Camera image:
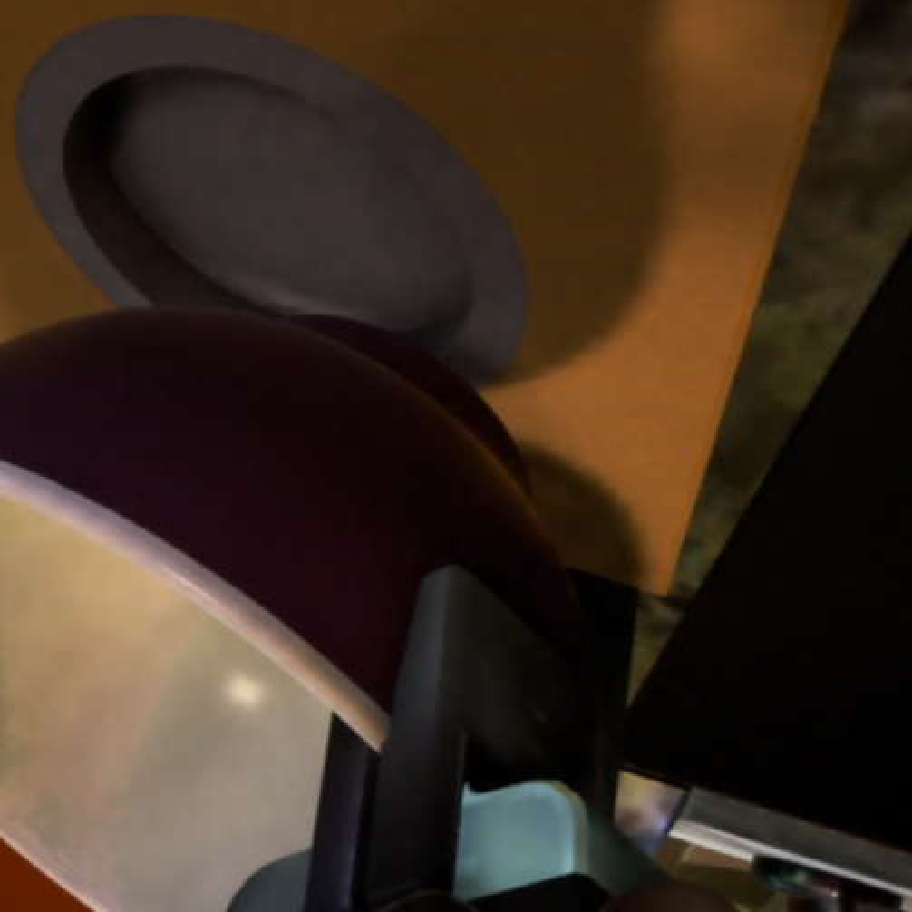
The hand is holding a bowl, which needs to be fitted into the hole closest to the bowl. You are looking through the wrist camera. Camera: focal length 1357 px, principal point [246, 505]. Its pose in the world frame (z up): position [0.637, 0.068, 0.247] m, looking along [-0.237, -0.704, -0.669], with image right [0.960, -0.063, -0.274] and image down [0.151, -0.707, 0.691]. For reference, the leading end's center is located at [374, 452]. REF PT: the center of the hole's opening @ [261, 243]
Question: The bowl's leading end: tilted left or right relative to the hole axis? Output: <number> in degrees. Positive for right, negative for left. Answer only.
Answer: 10
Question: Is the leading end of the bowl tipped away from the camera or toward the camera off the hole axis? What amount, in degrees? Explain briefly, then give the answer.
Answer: If it were straight, the bowl would be seen about 61° from end-on
It's seen about 54° from end-on
Its rear end leans 61 - 54 = 7° toward the camera, so its leading end points away from the camera
So: 7° away
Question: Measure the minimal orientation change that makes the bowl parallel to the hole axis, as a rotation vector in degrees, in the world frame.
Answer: [10, 7, 4]
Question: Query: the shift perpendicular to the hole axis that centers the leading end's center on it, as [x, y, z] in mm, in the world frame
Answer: [-27.7, 10.9, -1.8]
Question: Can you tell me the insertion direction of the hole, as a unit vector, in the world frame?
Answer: [0.16, 0.26, -0.95]
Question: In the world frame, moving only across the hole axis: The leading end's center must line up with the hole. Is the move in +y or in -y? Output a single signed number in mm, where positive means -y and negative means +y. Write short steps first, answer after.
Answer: Move right ≈ -29.8 mm, along [0.93, -0.37, 0.06]
Move away from the camera ≈ 0.3 mm, along [-0.34, -0.89, -0.30]
y: -29.8 × -0.37 + 0.3 × -0.89 = 10.8 mm
So: -10.8
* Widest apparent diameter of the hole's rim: 448 px
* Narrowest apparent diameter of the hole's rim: 259 px
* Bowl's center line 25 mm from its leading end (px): [288, 569]
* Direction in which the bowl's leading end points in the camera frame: [0.53, -0.67, 0.51]
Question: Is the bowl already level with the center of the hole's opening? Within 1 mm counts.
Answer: No
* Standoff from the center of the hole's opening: 24.9 mm
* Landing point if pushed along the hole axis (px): [431, 326]
